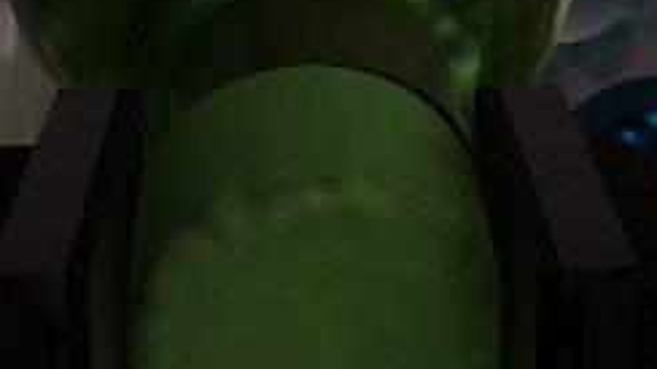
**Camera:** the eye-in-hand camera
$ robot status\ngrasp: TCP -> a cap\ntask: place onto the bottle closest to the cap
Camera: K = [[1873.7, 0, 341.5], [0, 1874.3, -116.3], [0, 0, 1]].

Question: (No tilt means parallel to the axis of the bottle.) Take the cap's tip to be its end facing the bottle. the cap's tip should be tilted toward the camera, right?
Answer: yes

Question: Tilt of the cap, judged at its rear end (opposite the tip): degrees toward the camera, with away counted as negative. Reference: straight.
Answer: 4°

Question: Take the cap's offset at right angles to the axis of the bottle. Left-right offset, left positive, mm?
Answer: 1.6 mm
